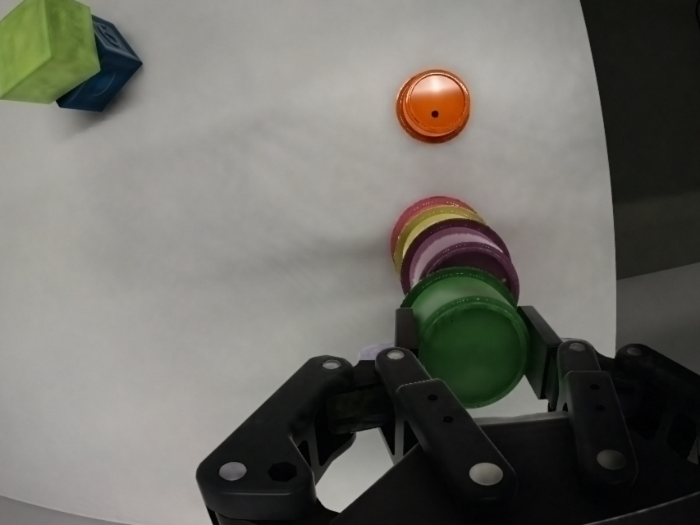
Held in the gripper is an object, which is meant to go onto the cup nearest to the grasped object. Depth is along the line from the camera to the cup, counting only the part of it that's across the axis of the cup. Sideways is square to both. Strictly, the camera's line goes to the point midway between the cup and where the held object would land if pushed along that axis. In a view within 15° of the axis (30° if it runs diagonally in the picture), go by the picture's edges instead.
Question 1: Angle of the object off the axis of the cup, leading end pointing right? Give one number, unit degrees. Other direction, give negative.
-3
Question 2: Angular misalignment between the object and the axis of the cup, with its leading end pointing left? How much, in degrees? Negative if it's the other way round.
3
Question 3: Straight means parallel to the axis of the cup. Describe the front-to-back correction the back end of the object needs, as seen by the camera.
Leaning away from the camera
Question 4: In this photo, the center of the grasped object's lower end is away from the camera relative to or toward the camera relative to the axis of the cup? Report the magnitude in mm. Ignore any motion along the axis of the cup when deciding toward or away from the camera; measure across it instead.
away, 9 mm
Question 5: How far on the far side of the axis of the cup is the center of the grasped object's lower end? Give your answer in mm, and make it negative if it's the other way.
9
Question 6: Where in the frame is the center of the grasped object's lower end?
[458, 328]
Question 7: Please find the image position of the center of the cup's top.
[470, 295]
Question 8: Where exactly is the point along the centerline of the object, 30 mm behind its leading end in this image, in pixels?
[471, 351]
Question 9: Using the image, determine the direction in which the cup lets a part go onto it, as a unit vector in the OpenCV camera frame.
[0.01, -0.21, 0.98]
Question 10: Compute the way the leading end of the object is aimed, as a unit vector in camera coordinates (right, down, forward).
[0.00, -0.11, 0.99]
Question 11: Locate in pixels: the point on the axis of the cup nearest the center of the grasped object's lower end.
[472, 299]
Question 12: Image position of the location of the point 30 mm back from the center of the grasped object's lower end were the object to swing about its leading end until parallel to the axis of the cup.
[470, 358]
